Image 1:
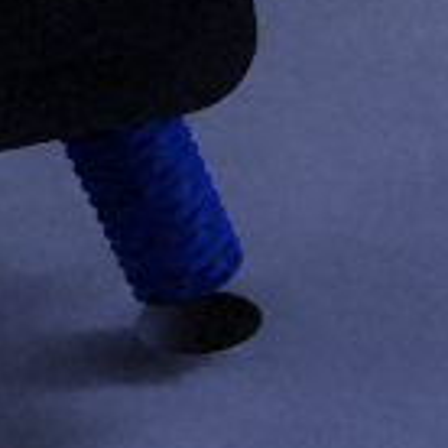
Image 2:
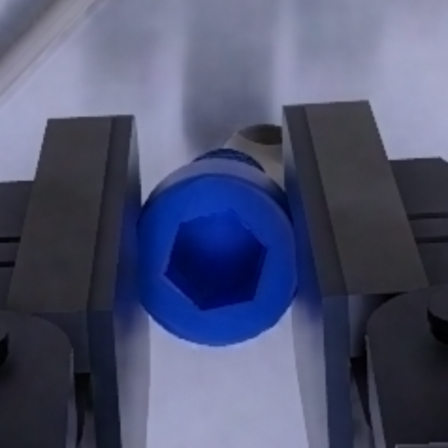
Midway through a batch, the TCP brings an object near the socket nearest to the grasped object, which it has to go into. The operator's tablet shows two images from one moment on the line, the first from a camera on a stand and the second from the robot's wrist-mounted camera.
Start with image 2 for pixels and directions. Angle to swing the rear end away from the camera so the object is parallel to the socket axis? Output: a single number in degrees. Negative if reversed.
18
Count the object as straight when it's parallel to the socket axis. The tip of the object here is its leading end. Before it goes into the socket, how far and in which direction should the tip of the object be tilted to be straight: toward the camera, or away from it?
18° toward the camera
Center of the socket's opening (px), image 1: x=198, y=320
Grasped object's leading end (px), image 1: x=189, y=276
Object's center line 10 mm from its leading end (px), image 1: x=134, y=156
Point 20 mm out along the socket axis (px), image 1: x=178, y=64
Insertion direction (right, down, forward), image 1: [0.05, 0.87, 0.50]
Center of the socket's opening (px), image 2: x=266, y=170
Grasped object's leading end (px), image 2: x=224, y=194
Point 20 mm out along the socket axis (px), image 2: x=262, y=286
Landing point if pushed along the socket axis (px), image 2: x=227, y=164
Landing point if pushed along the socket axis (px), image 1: x=195, y=346
